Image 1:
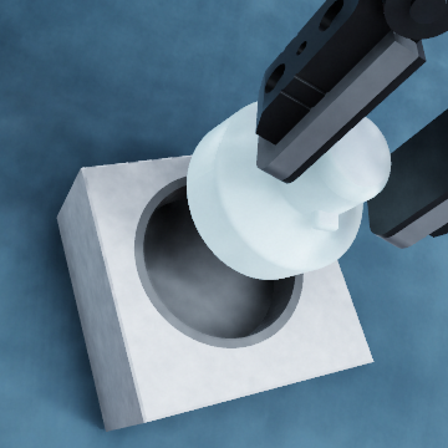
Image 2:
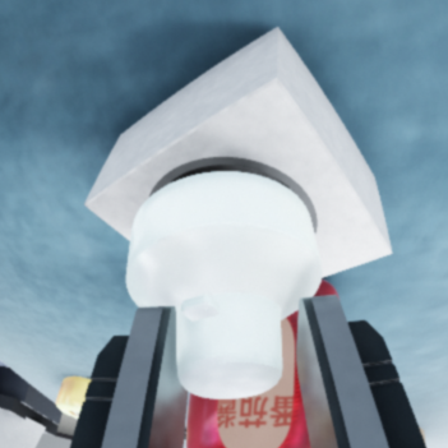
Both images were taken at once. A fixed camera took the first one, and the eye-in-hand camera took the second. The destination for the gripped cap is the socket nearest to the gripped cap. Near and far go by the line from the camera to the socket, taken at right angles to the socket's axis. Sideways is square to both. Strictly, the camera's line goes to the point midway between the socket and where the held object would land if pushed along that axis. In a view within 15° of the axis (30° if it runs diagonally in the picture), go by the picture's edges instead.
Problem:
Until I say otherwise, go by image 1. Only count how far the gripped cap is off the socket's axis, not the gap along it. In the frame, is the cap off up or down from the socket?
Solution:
up
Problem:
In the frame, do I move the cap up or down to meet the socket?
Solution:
down
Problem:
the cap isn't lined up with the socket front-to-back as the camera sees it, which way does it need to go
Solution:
forward, toward the camera
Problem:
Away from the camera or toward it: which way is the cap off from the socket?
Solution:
away
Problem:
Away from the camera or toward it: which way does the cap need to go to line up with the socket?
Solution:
toward
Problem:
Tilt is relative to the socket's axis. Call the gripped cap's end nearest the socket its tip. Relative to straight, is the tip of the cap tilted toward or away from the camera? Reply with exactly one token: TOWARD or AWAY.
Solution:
TOWARD
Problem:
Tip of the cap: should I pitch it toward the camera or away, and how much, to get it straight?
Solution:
Away, 2°
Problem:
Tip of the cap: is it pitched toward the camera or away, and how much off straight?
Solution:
Toward, 2°
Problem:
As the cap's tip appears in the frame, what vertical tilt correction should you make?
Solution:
Tip tilted down
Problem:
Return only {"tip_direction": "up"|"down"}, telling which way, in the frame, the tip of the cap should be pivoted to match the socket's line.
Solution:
{"tip_direction": "down"}
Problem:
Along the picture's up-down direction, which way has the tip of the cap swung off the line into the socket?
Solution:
Upward
